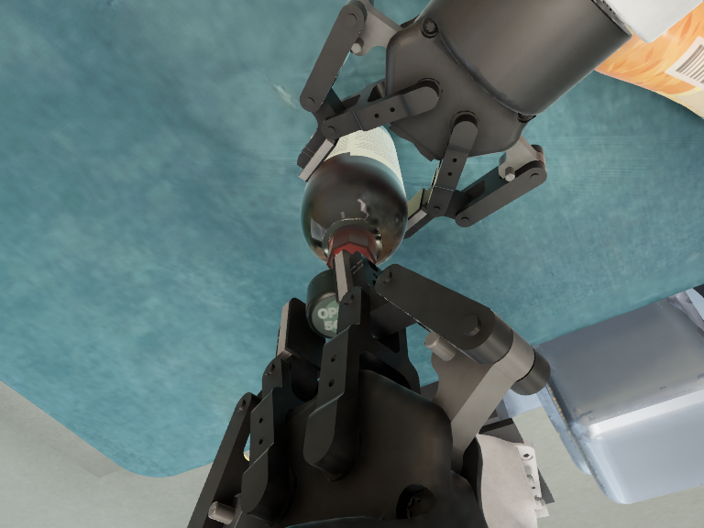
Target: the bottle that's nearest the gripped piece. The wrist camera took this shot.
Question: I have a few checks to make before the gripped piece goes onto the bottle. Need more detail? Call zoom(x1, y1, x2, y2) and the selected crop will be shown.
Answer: zoom(260, 230, 390, 360)
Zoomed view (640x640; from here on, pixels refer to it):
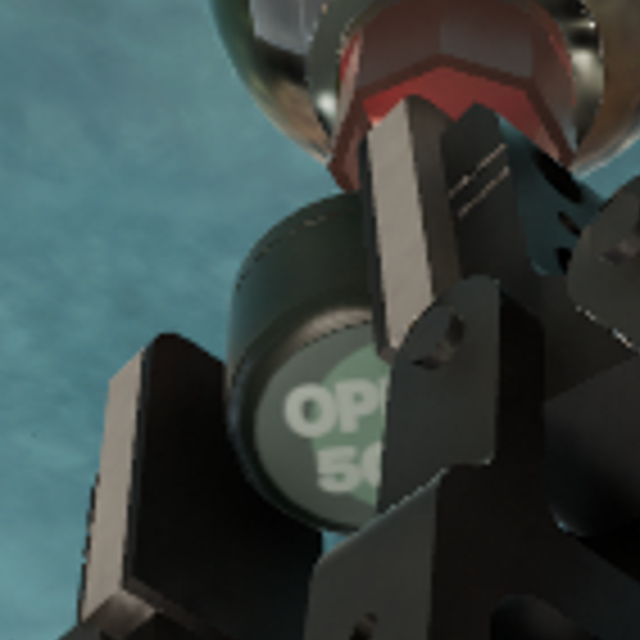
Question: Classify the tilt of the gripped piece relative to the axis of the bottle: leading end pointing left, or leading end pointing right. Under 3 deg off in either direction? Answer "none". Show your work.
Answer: Leading end at (377, 312)
10 mm back along its center line: (382, 371)
If it were straight, that would be at (370, 372)
The difference has a component of 11.2 px right
At about 10.45 px/mm, that's 11.2 / 10.45 = 1.1 mm
Its tail end leans asin(1.1 / 10) = 6° that way, so its leading end points left
=> Left
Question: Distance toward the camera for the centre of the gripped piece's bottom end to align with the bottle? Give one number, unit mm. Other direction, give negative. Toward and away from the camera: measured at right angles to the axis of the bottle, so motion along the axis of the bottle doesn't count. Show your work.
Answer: Leading end at (377, 312), bottle at (450, 162)
Gap along the axis ≈ 7.9 mm
Pushed straight on, it lands at (381, 268)
Its miss has a component of 110.6 px away from the camera
Scale that way ≈ 8.22 px/mm
Offset = 110.6 / 8.22 = 13.5 mm
=> 13.5
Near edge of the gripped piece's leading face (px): (385, 186)
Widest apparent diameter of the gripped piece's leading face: 297 px
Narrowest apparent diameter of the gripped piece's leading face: 241 px
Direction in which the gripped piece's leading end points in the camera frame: [-0.08, -0.51, 0.86]
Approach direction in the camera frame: [0.03, -0.52, 0.85]
